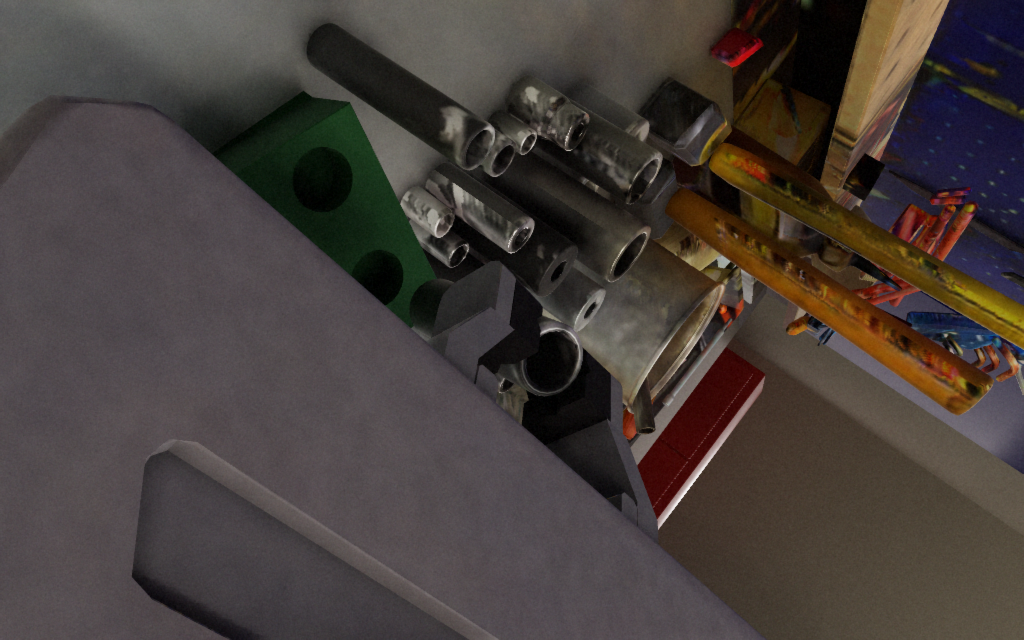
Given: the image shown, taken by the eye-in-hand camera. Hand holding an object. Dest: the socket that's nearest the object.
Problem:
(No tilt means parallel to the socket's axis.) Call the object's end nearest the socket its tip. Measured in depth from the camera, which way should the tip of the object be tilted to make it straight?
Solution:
Toward the camera
